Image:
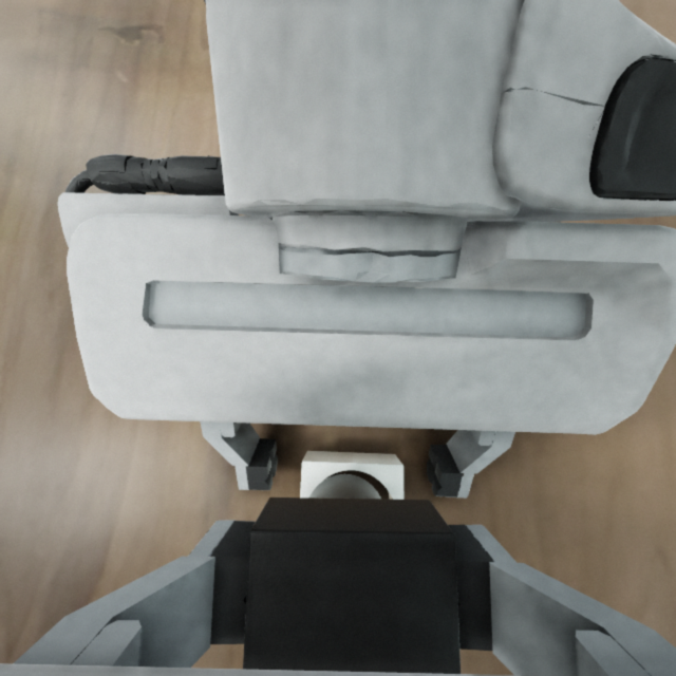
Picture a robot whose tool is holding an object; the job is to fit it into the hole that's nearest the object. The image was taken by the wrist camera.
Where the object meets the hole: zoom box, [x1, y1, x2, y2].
[150, 346, 480, 676]
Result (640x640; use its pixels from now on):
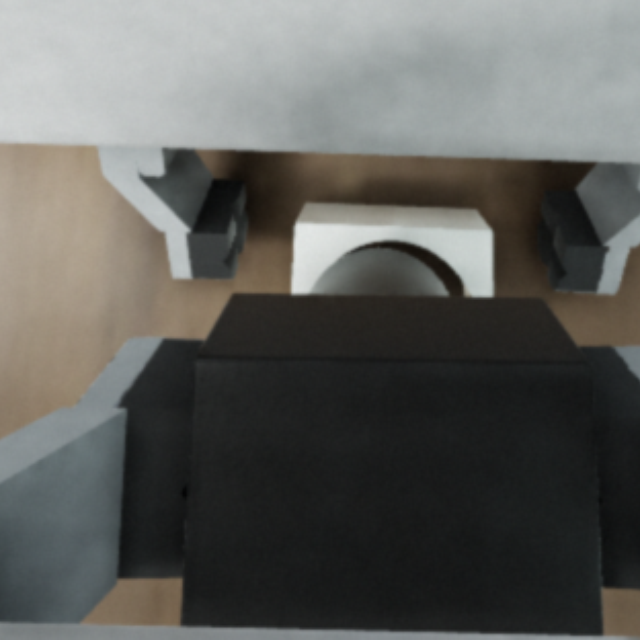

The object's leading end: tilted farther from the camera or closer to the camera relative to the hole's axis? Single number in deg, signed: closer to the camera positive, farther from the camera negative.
1

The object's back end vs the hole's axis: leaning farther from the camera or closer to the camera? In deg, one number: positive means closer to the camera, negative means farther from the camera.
-1

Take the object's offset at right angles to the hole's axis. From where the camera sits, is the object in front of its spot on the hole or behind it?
in front

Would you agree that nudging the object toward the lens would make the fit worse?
Yes
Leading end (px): (378, 329)
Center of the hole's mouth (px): (391, 334)
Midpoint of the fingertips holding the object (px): (385, 387)
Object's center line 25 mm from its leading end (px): (381, 399)
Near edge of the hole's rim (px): (385, 240)
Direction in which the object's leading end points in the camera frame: [0.01, 0.14, 0.99]
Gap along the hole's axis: 1.4 mm
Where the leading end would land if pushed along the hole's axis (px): (378, 326)
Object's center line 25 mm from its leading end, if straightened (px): (381, 396)
